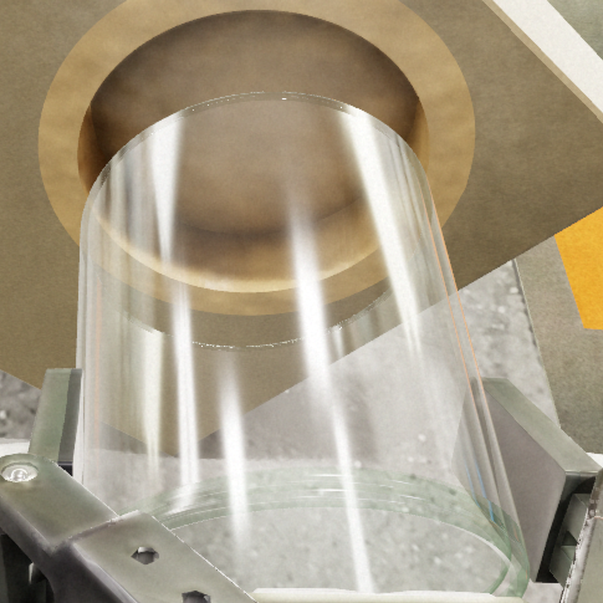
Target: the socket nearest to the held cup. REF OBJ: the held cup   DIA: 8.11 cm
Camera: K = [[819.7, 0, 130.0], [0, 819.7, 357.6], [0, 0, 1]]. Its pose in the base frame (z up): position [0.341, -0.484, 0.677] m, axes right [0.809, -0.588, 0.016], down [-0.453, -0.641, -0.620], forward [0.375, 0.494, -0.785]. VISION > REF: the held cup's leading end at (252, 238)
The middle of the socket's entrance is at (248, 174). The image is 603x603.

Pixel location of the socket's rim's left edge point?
(79, 175)
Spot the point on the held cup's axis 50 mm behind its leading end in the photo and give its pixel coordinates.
(271, 412)
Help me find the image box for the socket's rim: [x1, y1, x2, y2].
[77, 10, 428, 292]
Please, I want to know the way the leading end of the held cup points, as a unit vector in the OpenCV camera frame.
[0.02, -0.78, 0.62]
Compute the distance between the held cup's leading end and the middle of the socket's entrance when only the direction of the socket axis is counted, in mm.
14.4 mm
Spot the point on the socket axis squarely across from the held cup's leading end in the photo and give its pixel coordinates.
(247, 214)
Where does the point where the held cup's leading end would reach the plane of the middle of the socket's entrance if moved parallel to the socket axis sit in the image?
(252, 198)
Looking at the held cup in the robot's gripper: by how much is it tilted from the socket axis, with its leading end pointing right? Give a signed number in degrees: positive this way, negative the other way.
-5
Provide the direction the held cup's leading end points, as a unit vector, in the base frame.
[0.60, 0.80, 0.00]
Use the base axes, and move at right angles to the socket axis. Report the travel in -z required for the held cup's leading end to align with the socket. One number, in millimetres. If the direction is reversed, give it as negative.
-7.4
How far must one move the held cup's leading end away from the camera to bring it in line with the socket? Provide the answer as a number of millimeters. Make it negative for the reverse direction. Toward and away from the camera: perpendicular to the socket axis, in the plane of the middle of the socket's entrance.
-7.5
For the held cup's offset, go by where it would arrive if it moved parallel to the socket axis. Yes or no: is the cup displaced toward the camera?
No
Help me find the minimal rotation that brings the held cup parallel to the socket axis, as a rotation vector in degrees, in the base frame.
[0, 0, -5]
